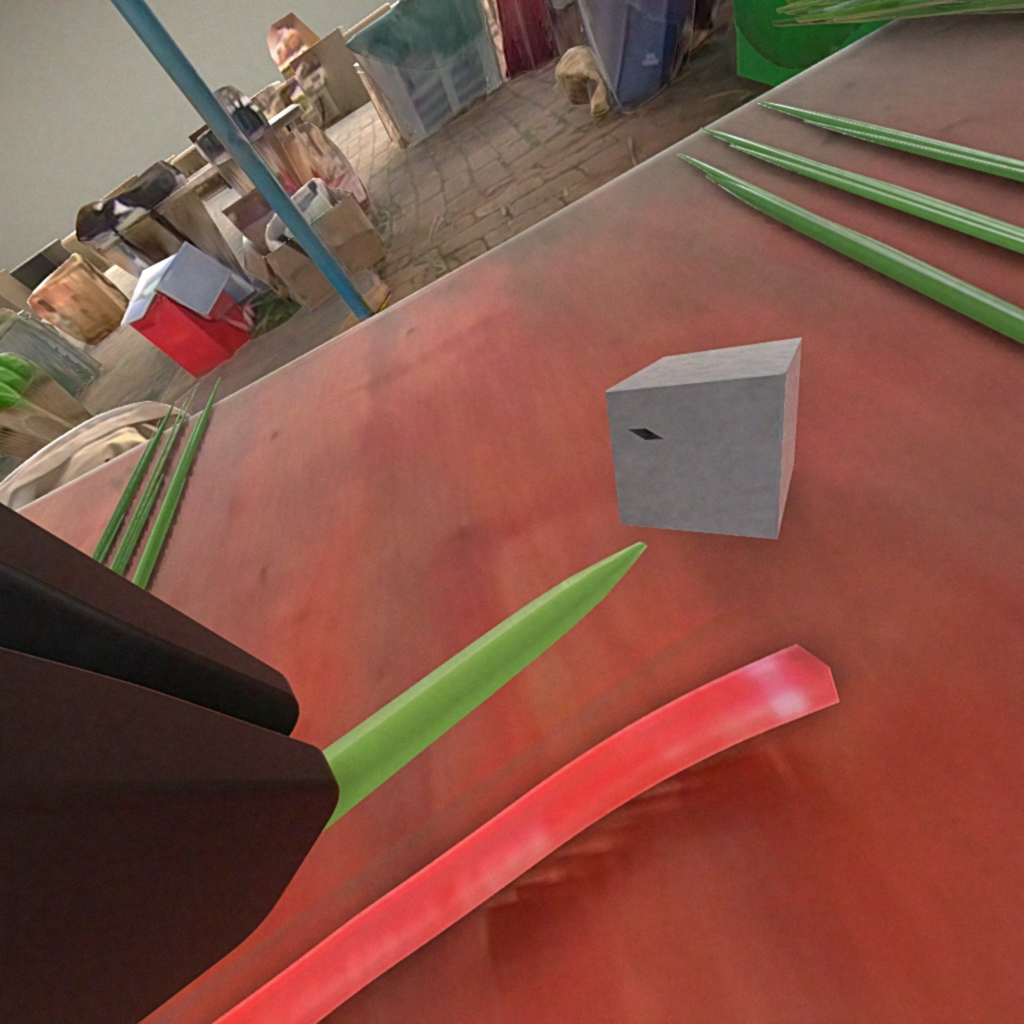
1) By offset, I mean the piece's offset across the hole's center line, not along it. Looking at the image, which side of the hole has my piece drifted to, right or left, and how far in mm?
Right, 9.5 mm
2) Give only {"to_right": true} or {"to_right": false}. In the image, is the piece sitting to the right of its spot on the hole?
{"to_right": true}
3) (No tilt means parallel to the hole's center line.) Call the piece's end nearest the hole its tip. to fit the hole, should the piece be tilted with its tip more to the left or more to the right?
left
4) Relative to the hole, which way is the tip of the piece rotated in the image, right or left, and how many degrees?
Right, 15 degrees
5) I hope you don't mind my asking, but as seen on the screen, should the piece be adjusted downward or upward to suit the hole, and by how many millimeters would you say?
Upward, 6.1 mm
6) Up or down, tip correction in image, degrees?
Down 4°
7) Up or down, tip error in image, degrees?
Up 4°
